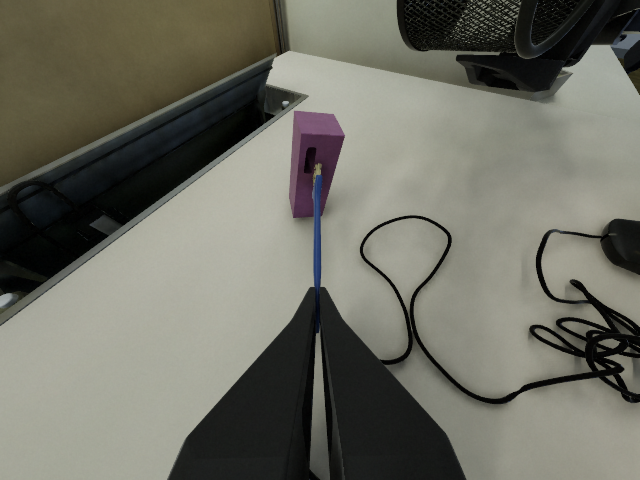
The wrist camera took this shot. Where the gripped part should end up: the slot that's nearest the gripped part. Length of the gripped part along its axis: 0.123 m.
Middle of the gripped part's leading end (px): x=316, y=171
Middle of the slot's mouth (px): x=309, y=161
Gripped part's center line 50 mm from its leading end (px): x=316, y=218
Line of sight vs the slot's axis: 37°
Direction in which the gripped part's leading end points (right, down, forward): [-0.01, -0.85, 0.53]
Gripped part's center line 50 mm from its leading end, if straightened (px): x=332, y=217
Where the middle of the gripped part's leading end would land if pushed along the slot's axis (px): x=316, y=170
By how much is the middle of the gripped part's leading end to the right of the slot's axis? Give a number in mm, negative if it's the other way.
+2.8
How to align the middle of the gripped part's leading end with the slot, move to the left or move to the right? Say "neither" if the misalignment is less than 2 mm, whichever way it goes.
Left
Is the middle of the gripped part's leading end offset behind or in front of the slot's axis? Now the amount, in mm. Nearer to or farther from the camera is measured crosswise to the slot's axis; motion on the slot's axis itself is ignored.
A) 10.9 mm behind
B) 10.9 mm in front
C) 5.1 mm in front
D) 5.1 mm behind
A
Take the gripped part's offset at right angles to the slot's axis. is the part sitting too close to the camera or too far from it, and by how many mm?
too far from the camera, 10.9 mm
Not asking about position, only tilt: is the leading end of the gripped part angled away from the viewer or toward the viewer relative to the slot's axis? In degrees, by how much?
Away, 4°
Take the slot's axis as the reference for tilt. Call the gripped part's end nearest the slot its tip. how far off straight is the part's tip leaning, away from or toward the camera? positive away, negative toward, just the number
+4°
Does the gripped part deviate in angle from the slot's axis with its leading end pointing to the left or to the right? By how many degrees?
Right, 12°
